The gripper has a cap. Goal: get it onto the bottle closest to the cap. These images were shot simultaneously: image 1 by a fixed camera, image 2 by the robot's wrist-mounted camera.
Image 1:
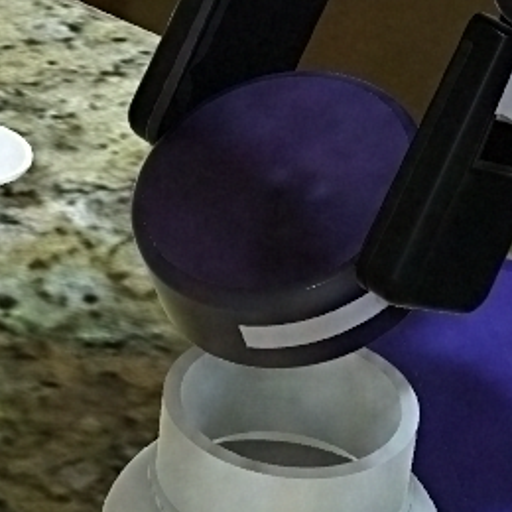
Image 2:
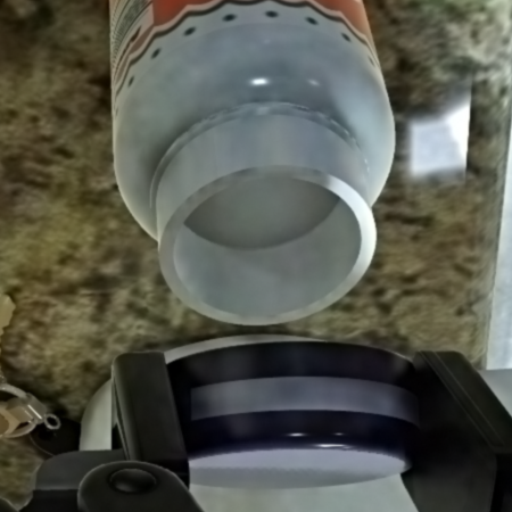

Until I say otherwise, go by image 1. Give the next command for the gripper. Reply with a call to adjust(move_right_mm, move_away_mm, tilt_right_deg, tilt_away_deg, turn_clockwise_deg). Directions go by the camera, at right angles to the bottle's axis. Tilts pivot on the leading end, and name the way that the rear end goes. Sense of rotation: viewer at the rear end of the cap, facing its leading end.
adjust(1.3, 1.5, 17, 20, 0)
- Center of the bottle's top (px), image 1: x=291, y=399
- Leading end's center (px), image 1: x=301, y=249
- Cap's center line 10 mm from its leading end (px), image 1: x=284, y=202
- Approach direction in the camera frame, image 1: [-0.13, 0.85, 0.51]
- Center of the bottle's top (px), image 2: x=267, y=251
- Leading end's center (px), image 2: x=281, y=375
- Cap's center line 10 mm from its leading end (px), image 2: x=284, y=440
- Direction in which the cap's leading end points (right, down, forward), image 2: [-0.01, -0.98, 0.22]
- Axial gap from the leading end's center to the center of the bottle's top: 25.5 mm
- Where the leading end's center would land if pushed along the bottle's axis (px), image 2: x=265, y=259
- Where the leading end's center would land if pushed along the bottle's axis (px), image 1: x=281, y=404

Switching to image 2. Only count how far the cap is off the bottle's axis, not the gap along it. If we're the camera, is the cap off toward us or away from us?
away from us
